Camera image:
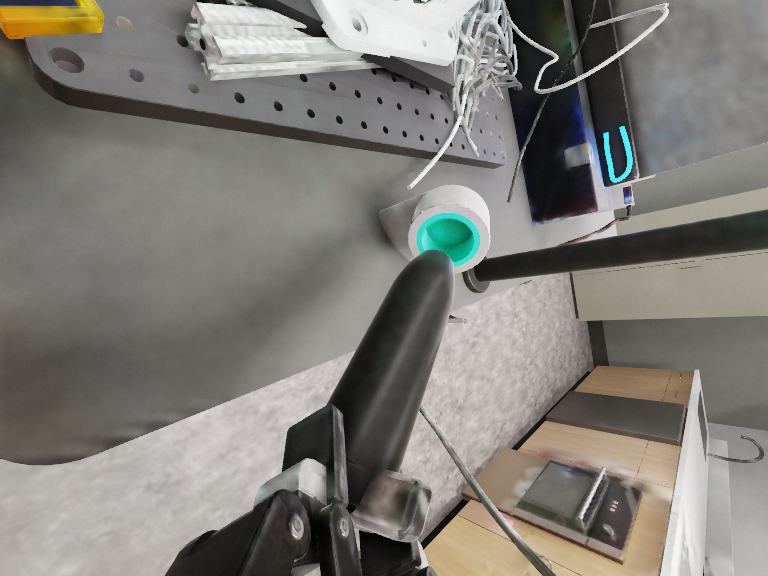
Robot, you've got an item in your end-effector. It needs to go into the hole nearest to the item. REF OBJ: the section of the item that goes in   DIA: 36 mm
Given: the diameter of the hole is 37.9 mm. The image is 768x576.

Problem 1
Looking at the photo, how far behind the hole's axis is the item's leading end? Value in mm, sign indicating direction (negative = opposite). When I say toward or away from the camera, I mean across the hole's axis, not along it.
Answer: 2
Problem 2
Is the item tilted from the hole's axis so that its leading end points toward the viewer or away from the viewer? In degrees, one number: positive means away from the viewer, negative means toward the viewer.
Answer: -4.8
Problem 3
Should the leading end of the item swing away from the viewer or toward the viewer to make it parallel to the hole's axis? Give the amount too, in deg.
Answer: Away, 4.8°
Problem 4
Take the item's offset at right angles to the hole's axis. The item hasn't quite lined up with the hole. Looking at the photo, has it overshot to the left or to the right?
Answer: It has overshot to the left.
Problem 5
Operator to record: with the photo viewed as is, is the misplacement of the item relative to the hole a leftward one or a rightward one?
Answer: Leftward
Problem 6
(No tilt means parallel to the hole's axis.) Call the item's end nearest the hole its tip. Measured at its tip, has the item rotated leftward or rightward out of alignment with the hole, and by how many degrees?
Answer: Rightward, 8.5°
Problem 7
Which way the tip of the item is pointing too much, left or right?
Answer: It points too much to the right.
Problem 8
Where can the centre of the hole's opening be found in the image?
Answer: (447, 241)
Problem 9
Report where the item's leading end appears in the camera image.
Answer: (435, 263)
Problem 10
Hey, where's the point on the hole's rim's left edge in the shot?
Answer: (421, 238)
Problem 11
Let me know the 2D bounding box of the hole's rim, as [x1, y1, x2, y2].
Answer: [421, 218, 474, 262]
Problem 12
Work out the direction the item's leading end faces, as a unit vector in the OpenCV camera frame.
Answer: [0.37, -0.66, 0.65]
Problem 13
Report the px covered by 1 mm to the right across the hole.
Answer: 1.4
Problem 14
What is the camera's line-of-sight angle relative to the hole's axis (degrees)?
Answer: 31.3°
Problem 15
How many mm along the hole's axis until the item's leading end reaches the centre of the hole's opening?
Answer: 27 mm
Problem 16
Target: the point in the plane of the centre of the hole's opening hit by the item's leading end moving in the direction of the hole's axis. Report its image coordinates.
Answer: (439, 242)
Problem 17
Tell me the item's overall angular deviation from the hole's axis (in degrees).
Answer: 9.8°
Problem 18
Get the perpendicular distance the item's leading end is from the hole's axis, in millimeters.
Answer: 6 mm
